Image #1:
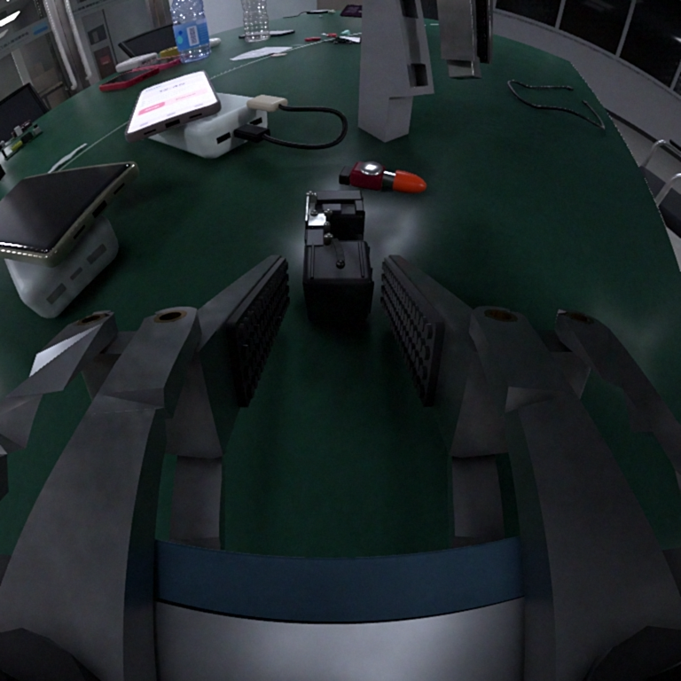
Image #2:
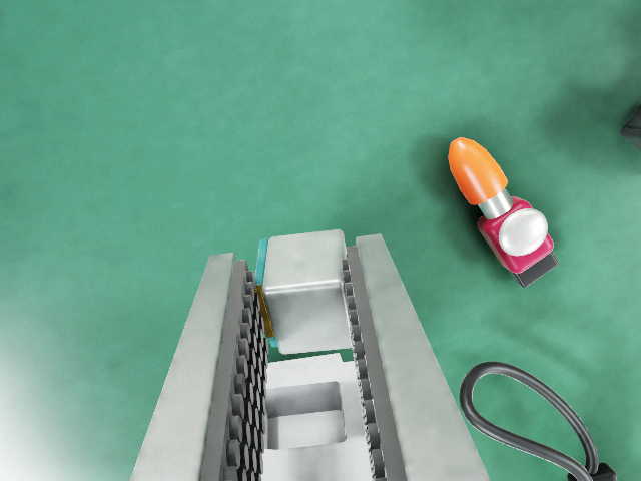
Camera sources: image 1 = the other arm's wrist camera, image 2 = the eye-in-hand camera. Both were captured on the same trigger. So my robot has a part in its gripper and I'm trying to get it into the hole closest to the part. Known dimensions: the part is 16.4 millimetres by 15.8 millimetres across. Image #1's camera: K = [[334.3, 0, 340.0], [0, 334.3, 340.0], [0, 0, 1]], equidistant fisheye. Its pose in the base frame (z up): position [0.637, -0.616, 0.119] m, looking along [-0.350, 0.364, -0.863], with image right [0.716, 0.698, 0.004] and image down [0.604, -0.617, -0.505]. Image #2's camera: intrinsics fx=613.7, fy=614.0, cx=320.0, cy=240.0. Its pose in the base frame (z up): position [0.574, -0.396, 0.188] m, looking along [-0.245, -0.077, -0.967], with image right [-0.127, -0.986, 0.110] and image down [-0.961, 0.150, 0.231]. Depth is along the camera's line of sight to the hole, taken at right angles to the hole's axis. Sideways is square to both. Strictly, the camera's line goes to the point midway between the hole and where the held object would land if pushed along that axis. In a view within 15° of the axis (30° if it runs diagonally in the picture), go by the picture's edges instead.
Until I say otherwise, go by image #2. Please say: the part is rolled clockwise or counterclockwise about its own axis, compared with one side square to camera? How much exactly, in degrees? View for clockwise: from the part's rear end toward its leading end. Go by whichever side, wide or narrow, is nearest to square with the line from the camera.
10° clockwise
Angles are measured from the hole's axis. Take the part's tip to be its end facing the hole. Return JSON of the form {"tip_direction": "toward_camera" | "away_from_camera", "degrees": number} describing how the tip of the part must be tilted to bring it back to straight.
{"tip_direction": "toward_camera", "degrees": 4}
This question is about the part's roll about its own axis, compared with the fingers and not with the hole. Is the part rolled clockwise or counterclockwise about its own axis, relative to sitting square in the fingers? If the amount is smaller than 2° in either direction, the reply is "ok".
Clockwise
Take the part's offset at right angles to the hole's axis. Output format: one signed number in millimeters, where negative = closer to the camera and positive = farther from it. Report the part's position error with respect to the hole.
-4
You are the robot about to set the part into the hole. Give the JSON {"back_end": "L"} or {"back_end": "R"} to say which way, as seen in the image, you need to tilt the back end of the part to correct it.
{"back_end": "R"}
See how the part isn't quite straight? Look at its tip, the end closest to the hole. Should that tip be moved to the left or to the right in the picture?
Left
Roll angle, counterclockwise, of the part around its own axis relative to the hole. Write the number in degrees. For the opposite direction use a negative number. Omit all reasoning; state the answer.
-5
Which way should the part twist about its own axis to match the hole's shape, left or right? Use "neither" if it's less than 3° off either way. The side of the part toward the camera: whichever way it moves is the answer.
Right
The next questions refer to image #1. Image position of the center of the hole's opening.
(419, 75)
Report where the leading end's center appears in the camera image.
(452, 68)
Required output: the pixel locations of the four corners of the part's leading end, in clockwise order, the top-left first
(445, 55), (456, 59), (459, 80), (448, 78)
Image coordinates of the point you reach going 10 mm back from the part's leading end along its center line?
(466, 67)
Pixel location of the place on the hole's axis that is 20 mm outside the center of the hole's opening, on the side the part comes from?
(444, 73)
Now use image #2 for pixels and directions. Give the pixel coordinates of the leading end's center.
(313, 323)
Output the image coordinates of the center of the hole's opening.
(302, 414)
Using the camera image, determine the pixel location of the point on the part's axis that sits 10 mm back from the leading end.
(305, 286)
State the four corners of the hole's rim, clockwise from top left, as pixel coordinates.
(262, 389), (339, 380), (346, 441), (261, 451)
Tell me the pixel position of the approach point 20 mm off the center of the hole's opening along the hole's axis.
(292, 350)
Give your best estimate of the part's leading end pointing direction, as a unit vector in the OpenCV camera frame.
[0.15, 0.78, 0.60]
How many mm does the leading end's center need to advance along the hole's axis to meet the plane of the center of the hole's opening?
30 mm
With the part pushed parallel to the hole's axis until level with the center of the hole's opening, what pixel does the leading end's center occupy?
(325, 424)
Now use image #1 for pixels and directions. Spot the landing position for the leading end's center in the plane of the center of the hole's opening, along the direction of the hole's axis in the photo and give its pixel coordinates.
(415, 70)
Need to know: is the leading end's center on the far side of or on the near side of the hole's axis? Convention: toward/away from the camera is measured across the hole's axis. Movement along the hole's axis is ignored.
Near side
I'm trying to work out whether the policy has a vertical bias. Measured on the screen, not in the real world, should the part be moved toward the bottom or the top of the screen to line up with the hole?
Bottom
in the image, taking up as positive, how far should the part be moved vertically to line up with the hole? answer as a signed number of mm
-4 mm
